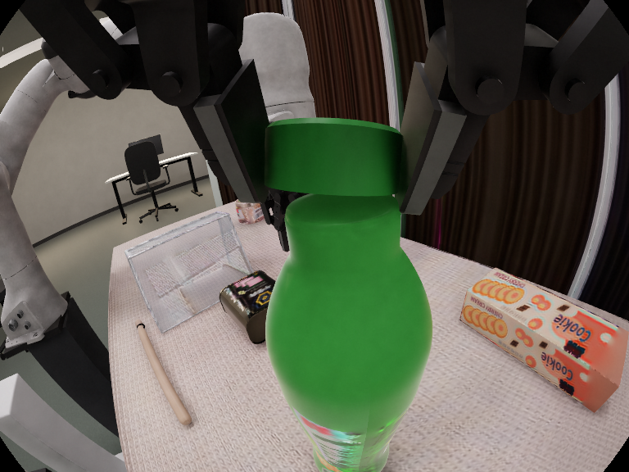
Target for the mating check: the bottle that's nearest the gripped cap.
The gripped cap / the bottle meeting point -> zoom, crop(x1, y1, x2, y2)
crop(230, 70, 450, 290)
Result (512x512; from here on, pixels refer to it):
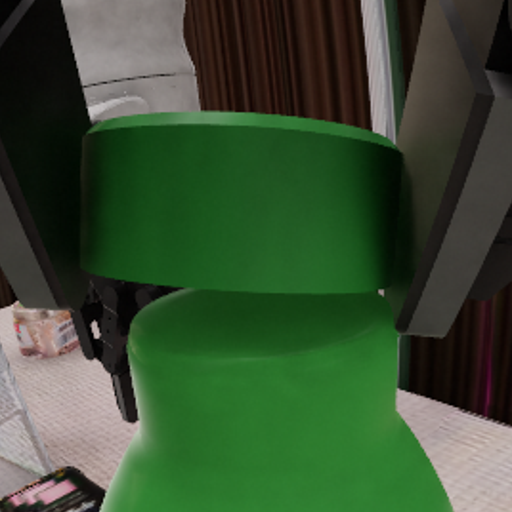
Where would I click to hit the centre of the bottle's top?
[260, 309]
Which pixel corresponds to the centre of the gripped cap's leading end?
[236, 267]
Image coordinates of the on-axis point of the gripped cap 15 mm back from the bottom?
[242, 151]
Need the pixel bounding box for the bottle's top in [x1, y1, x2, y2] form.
[128, 273, 394, 365]
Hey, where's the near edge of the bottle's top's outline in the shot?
[267, 364]
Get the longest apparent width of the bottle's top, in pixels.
267 px
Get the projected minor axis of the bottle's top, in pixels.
89 px
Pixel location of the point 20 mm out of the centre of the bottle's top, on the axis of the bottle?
[246, 148]
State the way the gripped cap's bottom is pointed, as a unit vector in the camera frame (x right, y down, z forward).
[-0.04, 0.95, 0.31]
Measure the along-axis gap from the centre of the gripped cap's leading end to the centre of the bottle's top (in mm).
4 mm
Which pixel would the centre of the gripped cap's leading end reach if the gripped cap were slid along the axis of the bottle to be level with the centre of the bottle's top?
[239, 299]
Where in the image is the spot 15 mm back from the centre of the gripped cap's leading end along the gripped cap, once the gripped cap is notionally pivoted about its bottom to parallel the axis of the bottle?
[225, 152]
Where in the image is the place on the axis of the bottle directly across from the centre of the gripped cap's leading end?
[257, 275]
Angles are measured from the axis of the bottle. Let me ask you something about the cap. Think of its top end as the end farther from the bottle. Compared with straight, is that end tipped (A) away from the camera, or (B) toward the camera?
A
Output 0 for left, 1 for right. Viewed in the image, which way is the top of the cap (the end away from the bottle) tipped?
1
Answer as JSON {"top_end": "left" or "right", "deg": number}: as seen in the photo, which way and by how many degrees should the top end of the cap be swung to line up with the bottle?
{"top_end": "left", "deg": 8}
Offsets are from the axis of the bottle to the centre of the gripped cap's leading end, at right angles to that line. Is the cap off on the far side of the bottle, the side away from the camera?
Yes
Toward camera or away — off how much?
5 mm away from the camera.
